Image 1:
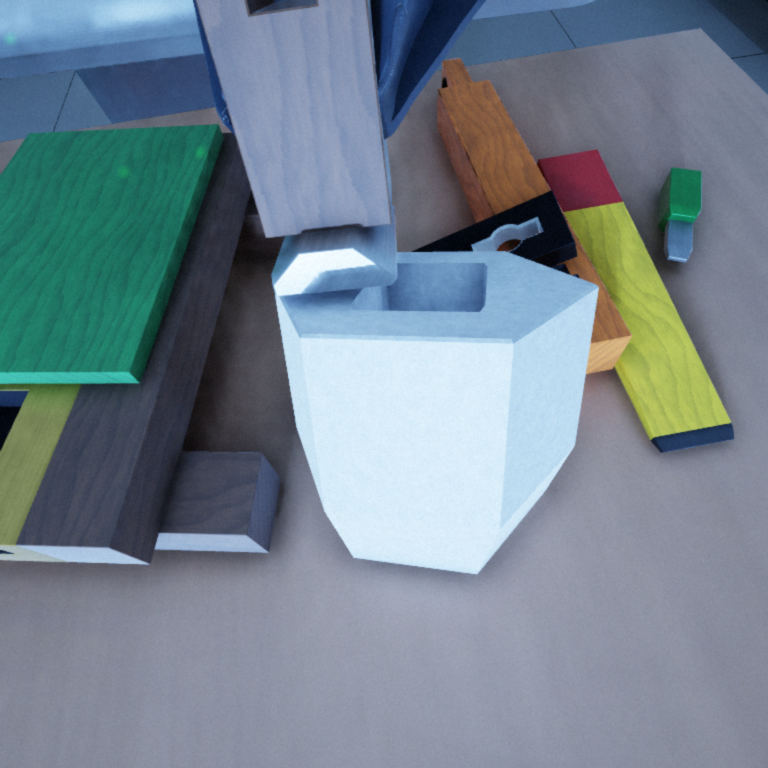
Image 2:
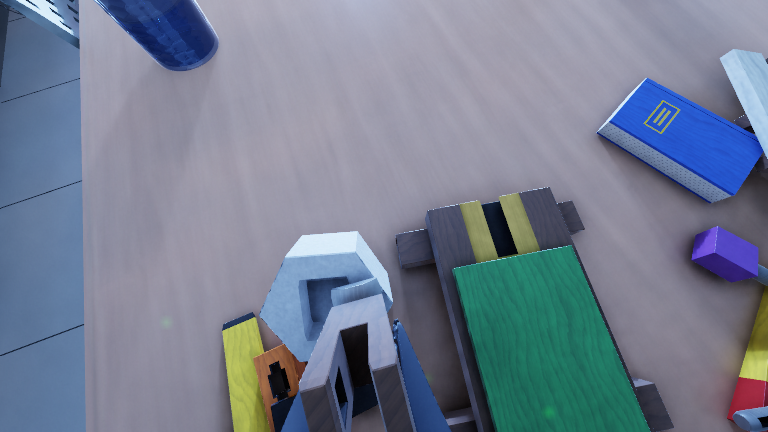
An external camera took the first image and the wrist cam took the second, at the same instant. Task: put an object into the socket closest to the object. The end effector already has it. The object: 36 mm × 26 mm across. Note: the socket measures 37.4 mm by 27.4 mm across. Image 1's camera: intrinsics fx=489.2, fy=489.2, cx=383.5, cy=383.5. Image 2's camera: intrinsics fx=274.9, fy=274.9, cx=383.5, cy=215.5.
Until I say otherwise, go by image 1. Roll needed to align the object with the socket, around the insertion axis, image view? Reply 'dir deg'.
cw 10
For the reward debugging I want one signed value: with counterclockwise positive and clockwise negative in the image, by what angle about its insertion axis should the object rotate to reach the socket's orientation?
-10°
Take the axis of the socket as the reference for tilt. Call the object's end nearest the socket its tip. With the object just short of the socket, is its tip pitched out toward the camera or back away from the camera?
Back away from the camera
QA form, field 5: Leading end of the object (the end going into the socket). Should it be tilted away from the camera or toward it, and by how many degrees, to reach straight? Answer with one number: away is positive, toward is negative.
-14°
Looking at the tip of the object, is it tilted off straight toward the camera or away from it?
Away
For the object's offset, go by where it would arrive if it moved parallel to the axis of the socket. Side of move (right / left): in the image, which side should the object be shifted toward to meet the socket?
Right
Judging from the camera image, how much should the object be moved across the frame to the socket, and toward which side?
19.0 mm toward the right
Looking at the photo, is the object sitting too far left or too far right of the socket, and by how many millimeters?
Too far left, 19.0 mm
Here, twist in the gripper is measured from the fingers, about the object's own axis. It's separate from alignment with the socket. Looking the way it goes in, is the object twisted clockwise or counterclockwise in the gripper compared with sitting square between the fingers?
It's twisted counterclockwise in the gripper.
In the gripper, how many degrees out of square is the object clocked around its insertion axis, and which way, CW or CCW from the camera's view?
13° CCW
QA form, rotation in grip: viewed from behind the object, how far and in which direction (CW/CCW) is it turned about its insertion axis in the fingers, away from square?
13° CCW
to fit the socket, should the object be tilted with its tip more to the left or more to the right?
left
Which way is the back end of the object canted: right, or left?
It's canted left.
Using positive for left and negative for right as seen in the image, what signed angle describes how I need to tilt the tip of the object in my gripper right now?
4°
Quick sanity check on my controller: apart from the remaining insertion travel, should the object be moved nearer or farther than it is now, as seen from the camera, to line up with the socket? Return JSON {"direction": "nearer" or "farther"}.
{"direction": "nearer"}
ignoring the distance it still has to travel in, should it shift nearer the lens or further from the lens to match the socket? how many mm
nearer the lens, 5.7 mm
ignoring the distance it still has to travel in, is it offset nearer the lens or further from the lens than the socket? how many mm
further from the lens, 5.7 mm
